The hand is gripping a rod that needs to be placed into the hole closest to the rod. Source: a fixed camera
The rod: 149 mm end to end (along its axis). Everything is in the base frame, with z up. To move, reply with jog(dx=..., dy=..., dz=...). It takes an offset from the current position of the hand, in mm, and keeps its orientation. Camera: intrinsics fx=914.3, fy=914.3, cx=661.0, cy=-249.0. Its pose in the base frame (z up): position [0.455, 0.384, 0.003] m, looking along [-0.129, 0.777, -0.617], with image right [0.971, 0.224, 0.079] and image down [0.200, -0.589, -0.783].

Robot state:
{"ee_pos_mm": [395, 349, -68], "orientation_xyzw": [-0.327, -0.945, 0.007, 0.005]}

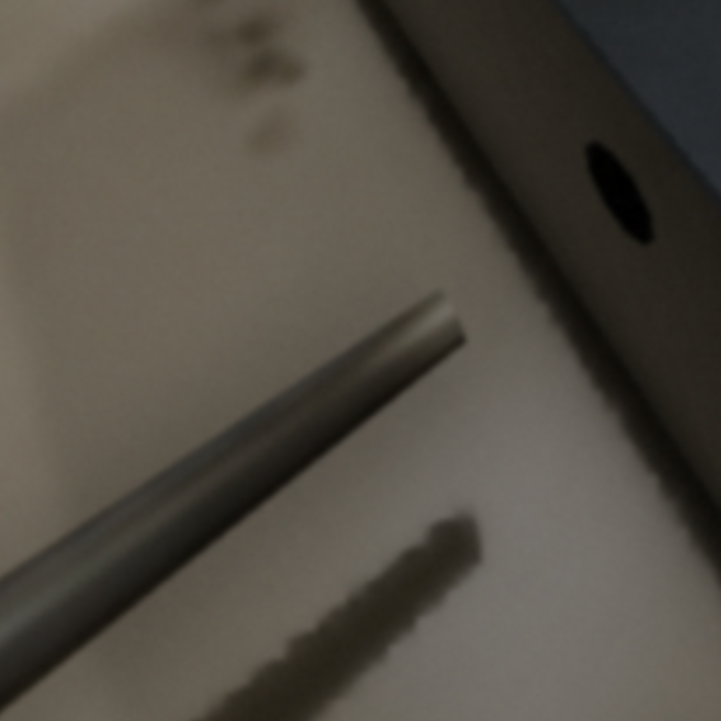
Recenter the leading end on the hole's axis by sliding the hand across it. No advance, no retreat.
jog(dx=-1, dy=0, dz=-2)
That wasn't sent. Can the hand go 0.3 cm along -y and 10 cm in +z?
jog(dx=0, dy=-3, dz=100)
